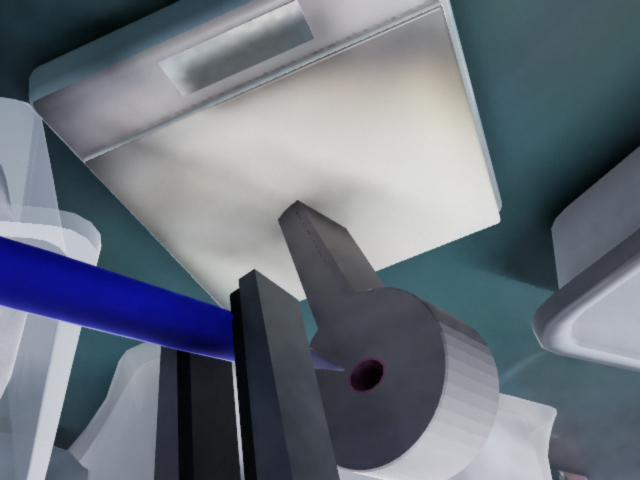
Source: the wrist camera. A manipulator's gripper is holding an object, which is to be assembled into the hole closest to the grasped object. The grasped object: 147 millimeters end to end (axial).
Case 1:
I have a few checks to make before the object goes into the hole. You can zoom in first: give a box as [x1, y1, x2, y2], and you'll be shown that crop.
[280, 280, 460, 460]
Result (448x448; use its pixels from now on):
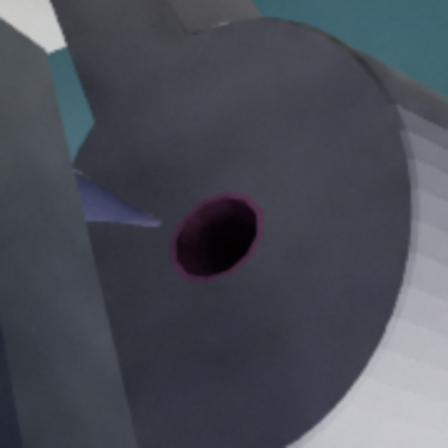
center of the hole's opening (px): (215, 237)
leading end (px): (158, 223)
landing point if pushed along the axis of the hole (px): (235, 252)
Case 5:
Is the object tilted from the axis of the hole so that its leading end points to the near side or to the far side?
far side
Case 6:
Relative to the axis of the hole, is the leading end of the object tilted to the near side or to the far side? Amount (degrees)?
far side, 10°
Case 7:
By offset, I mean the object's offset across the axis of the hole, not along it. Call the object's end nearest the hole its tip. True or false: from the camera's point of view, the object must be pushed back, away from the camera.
True
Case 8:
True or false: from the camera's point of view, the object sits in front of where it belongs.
True
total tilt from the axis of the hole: 10°
